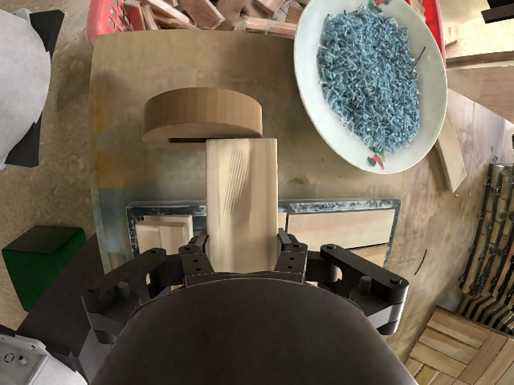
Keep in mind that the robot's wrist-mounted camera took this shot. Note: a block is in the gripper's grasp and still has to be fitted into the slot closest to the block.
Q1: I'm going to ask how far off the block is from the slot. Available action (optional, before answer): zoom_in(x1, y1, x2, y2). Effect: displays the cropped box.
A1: zoom_in(120, 70, 400, 350)
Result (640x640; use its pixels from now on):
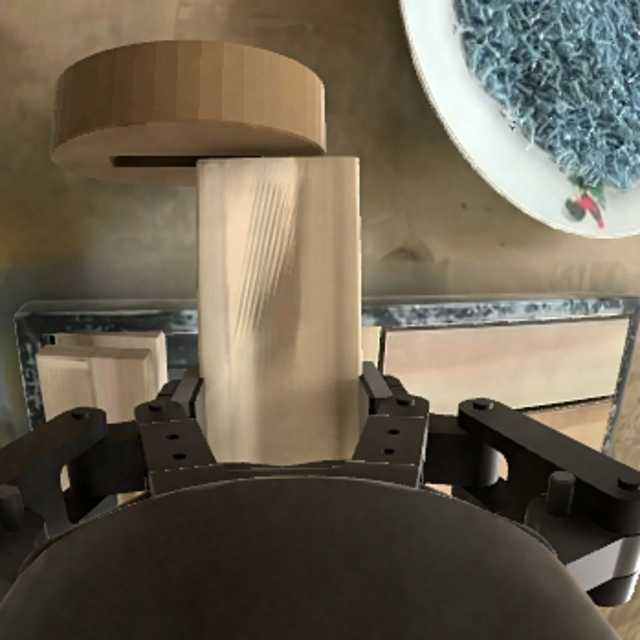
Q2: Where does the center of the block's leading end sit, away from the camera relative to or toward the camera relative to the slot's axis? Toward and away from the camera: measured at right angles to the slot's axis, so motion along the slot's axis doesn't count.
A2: Toward
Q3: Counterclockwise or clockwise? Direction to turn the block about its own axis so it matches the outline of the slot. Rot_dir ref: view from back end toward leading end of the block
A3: Clockwise
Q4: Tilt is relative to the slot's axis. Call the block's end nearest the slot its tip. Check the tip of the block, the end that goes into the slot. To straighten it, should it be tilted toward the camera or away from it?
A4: Away from it
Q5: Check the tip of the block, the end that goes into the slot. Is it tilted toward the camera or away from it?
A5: Toward the camera
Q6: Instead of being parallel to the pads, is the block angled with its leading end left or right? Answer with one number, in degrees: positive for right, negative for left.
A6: 0
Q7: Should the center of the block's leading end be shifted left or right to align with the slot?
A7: Left
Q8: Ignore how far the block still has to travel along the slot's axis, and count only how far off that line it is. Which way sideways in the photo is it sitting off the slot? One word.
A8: right
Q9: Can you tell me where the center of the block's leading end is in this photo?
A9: (277, 161)
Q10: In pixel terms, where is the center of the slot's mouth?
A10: (187, 161)
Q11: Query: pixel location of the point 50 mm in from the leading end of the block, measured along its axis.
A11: (279, 330)
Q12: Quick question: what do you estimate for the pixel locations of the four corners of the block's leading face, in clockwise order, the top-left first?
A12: (195, 159), (359, 156), (353, 165), (202, 167)
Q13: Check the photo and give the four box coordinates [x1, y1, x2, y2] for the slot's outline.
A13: [107, 156, 267, 167]
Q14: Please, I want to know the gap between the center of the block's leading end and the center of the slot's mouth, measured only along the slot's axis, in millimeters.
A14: 2.5 mm
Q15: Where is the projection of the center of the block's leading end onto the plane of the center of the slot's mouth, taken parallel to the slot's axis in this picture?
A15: (277, 153)
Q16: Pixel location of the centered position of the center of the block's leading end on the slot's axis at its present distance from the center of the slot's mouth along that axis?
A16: (187, 169)
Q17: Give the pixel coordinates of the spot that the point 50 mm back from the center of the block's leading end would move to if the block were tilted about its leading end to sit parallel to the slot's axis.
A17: (279, 330)
